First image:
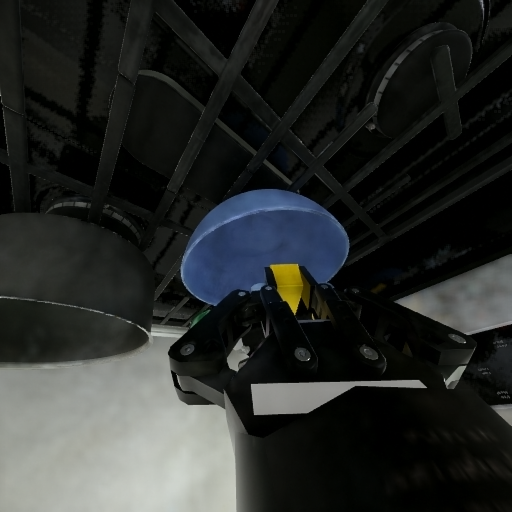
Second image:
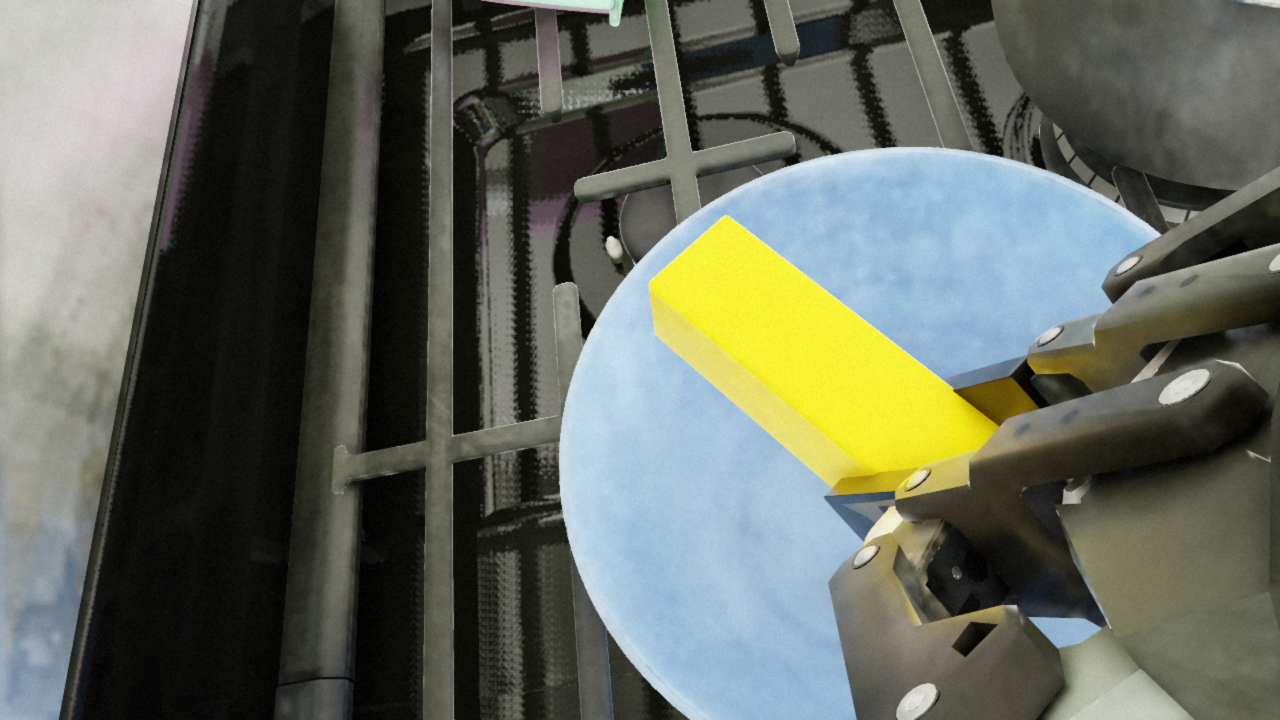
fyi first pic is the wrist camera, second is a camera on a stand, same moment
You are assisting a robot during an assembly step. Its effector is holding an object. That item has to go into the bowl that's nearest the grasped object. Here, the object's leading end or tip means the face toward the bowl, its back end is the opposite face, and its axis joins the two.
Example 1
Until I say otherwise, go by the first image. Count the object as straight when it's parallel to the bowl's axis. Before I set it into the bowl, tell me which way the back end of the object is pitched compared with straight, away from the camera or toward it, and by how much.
Toward the camera by 8°

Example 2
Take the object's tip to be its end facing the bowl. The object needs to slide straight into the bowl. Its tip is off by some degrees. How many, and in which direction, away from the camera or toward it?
8 degrees, away from the camera.

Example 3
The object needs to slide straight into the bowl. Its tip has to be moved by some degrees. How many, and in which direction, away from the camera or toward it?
8 degrees, toward the camera.

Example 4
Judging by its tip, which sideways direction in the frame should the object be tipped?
Left

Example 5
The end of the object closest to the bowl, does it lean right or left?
It leans right.

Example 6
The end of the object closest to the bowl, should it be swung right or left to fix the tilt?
It should be swung left.

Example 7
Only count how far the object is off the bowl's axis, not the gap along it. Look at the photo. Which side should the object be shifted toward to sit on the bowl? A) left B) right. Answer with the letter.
A

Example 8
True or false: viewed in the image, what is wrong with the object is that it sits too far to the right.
True

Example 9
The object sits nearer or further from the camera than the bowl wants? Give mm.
Further, 15 mm.

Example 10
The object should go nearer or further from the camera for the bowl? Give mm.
Nearer, 15 mm.

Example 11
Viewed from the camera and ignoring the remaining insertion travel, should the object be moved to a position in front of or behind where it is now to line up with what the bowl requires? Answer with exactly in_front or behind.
in_front
